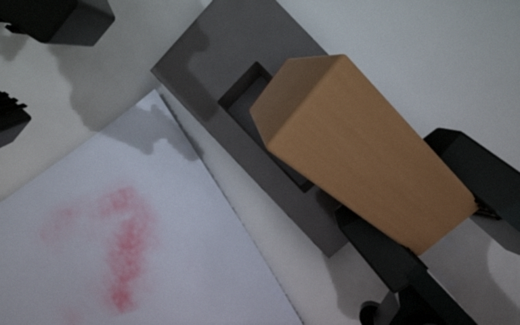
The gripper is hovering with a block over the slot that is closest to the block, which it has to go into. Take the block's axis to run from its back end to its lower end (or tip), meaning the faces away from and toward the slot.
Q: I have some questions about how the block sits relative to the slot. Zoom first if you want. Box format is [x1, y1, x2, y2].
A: [170, 0, 480, 310]
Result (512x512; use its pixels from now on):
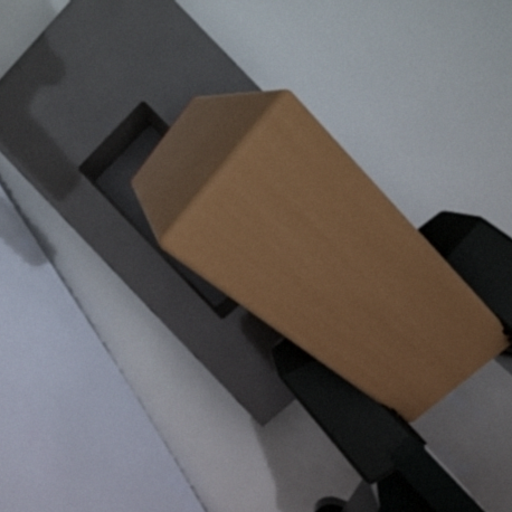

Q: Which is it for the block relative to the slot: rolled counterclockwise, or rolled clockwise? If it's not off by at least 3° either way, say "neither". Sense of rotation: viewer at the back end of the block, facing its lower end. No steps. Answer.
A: Counterclockwise

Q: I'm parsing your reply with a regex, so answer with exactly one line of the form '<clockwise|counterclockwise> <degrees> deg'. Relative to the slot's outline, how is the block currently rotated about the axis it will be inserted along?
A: counterclockwise 8 deg

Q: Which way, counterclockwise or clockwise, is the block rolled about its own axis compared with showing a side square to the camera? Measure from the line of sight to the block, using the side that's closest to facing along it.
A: Clockwise

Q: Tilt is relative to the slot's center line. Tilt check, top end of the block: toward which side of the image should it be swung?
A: Left

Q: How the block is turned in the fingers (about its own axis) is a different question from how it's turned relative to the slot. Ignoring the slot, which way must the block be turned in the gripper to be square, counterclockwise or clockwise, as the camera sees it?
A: It must be turned clockwise in the gripper.

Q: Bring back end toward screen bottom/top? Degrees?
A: Toward screen top, 20°

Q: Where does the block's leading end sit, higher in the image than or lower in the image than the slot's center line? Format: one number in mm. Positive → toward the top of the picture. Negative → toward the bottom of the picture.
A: -3.4

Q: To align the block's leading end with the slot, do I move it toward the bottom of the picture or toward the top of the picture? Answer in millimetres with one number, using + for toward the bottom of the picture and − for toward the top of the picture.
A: -3.4

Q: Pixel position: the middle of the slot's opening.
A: (183, 211)

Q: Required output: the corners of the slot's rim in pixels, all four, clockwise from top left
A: (143, 99), (294, 255), (222, 320), (76, 168)

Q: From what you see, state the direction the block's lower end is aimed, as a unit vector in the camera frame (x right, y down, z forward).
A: [-0.13, -0.41, 0.90]

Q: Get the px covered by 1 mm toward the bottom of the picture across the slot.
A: 4.3

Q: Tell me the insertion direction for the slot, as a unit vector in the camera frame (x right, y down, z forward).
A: [0.10, -0.07, 0.99]

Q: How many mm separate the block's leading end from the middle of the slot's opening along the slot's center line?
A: Unclear from nearly end-on: about 12 to 23 mm. A look from the side would settle it.

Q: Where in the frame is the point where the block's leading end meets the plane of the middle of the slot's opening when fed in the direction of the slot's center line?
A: (239, 225)

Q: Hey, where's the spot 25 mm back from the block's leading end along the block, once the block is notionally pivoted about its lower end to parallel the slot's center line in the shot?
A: (299, 205)

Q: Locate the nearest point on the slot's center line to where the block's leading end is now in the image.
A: (183, 202)

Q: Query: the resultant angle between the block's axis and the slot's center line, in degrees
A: 24°
